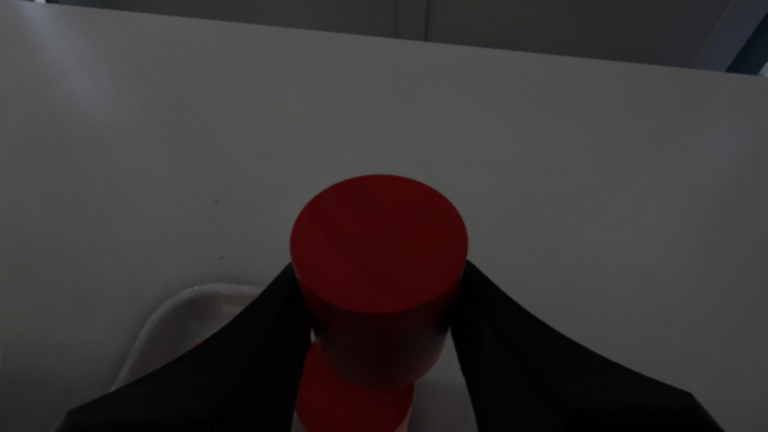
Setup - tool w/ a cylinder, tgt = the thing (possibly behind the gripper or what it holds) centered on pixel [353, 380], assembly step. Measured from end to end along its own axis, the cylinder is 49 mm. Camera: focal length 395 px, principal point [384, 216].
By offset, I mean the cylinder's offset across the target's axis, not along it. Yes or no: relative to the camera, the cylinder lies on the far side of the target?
Yes

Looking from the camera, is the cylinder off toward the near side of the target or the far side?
Far side

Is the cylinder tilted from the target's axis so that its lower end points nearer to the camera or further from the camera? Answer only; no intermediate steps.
Nearer

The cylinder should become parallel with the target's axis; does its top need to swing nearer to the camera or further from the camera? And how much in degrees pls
2° nearer
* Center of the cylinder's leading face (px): [381, 323]
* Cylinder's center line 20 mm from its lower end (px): [380, 292]
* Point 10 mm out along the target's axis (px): [351, 370]
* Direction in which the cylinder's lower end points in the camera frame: [0.01, 0.67, 0.74]
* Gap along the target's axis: 22.5 mm
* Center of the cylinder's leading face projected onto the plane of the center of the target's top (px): [381, 348]
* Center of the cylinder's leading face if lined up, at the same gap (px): [349, 357]
